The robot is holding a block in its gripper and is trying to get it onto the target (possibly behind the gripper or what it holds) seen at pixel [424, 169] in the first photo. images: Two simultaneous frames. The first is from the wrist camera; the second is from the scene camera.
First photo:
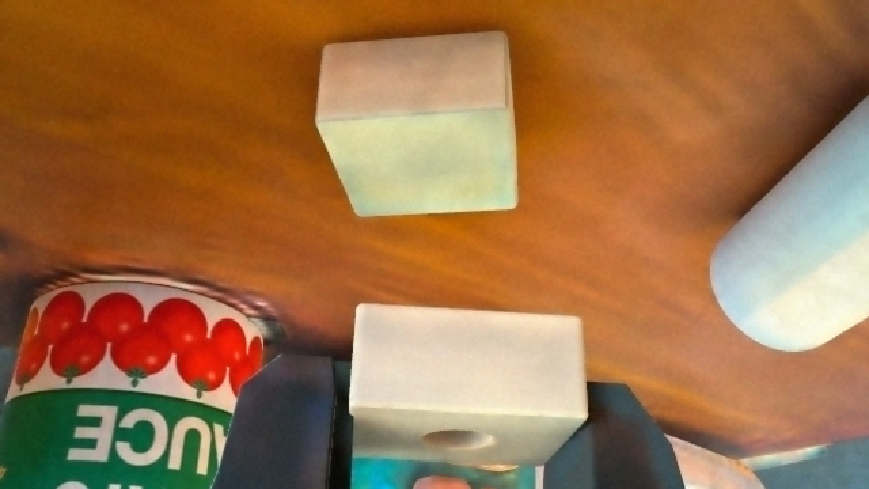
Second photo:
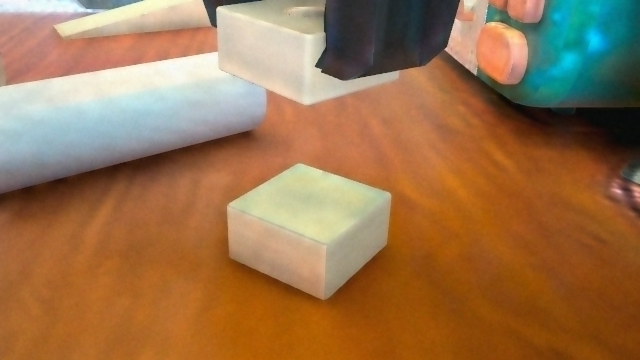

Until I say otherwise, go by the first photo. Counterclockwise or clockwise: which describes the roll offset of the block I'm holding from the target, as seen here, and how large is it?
Clockwise, 12°.

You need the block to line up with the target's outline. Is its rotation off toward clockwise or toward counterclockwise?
It's off toward clockwise.

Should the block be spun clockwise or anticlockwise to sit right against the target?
anticlockwise

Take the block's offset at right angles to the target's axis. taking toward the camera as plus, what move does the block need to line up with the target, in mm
+4.3 mm

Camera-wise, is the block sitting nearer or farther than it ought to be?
farther

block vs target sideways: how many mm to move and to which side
6.0 mm, left

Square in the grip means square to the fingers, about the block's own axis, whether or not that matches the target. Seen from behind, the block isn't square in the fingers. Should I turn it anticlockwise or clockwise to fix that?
clockwise

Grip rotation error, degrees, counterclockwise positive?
+3°

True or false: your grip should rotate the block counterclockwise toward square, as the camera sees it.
False
